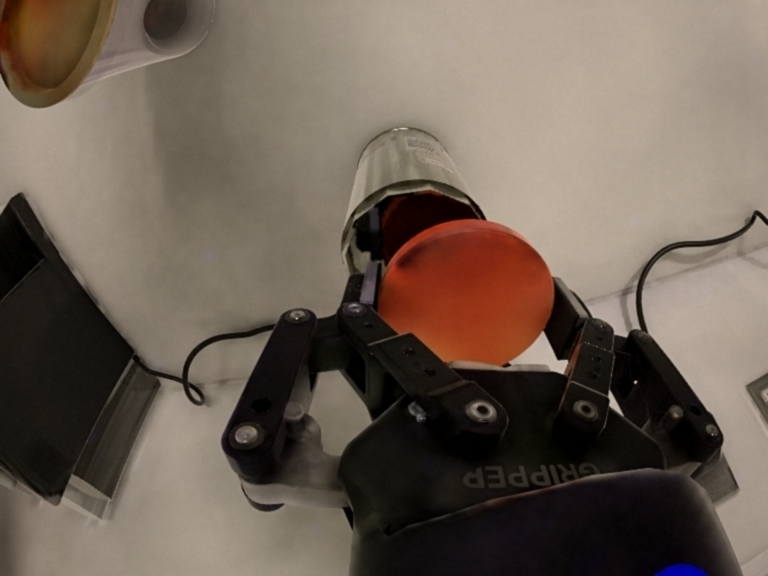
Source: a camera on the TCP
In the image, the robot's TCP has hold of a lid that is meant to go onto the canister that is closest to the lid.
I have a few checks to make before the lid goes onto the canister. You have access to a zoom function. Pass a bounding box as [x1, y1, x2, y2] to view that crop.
[260, 80, 630, 450]
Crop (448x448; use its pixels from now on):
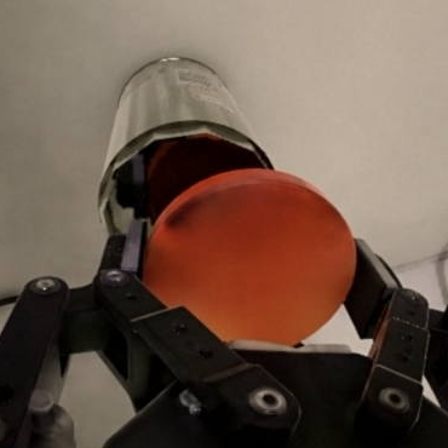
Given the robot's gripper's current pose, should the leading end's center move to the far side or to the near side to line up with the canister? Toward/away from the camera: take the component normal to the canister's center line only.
Near side
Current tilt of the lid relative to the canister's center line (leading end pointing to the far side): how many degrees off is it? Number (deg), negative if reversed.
4
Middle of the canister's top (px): x=192, y=219
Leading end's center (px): x=248, y=265
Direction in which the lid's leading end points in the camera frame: [0.05, -0.55, 0.84]
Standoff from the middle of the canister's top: 16.2 mm
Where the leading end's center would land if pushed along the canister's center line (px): x=240, y=240
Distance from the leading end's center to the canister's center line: 22.0 mm
